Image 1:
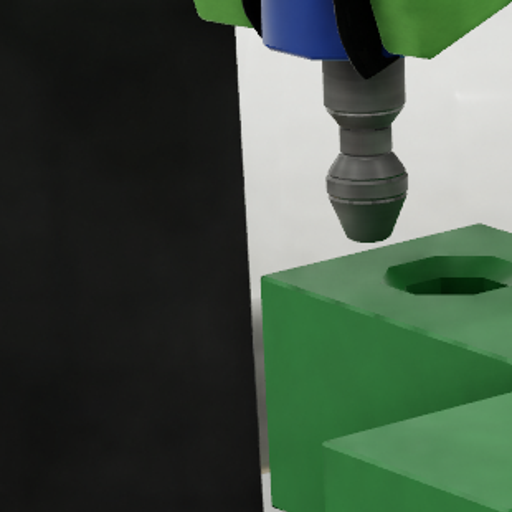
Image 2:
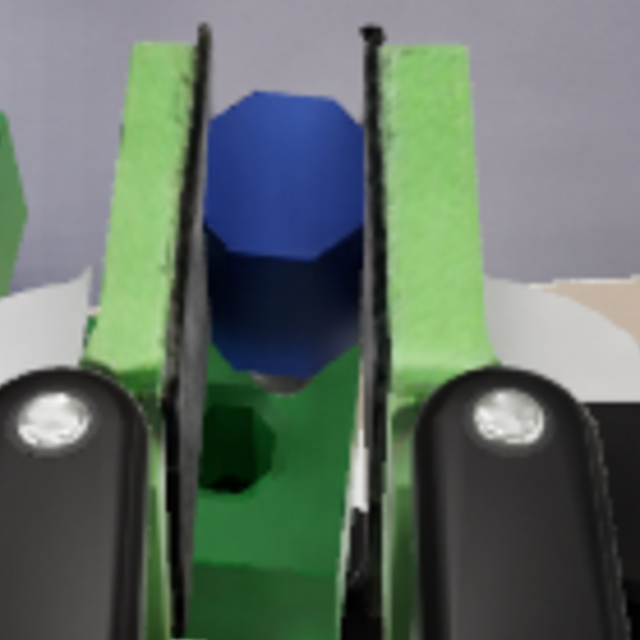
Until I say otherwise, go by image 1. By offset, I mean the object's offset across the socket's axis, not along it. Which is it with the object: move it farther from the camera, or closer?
Move it closer to the camera, 0.7 mm.
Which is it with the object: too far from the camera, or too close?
Too far from the camera, 0.7 mm.
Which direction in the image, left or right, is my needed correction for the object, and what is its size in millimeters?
Right, 7.1 mm
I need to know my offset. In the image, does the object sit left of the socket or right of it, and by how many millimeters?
Left of it, 7.1 mm
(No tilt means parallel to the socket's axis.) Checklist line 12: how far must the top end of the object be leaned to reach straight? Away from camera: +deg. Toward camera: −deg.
-2°
